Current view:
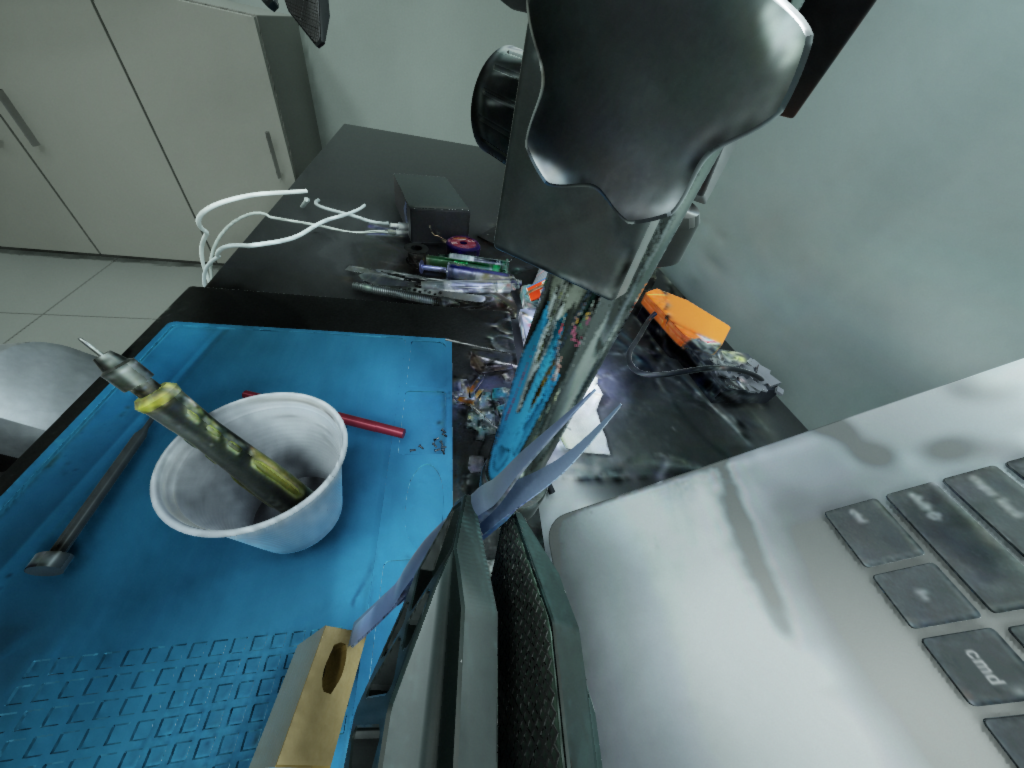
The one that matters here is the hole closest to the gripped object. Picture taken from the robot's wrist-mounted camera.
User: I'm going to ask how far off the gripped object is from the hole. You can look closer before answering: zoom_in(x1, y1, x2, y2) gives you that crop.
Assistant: zoom_in(250, 540, 430, 720)
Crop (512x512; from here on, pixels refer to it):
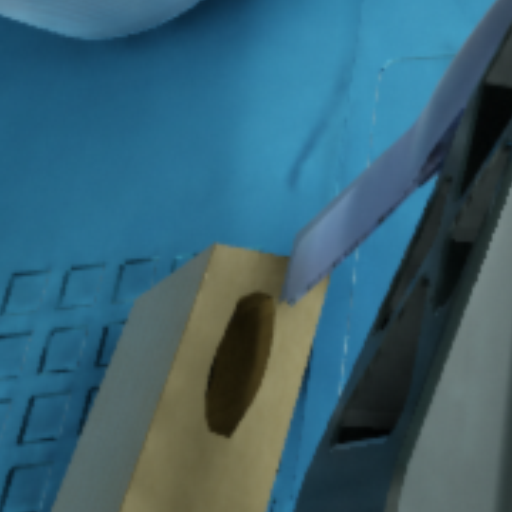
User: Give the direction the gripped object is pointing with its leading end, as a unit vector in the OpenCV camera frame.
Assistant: [-0.59, 0.67, 0.45]
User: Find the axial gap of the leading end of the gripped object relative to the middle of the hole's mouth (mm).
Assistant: 1.7 mm
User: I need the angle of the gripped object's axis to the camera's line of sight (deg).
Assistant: 23°
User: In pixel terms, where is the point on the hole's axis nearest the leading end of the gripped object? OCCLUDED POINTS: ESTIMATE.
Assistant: (245, 358)
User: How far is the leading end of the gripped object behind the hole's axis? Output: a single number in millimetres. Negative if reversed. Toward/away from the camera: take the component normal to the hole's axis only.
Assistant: 7.3
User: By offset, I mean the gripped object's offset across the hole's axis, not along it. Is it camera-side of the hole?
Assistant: No.
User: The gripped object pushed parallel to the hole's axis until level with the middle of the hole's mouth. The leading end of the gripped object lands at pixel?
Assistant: (287, 271)
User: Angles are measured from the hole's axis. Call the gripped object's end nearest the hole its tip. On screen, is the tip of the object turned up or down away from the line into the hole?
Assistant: down
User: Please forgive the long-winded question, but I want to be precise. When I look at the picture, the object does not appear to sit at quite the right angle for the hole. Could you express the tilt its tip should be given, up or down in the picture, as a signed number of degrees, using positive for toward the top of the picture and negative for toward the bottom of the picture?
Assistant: +5°
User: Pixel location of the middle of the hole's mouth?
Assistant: (241, 360)
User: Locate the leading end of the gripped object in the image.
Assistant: (291, 268)
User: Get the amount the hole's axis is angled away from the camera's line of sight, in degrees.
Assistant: 18°
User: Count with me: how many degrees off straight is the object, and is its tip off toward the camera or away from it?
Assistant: 2 degrees, toward the camera.
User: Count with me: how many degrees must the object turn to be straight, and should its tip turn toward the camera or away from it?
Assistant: 2 degrees, away from the camera.
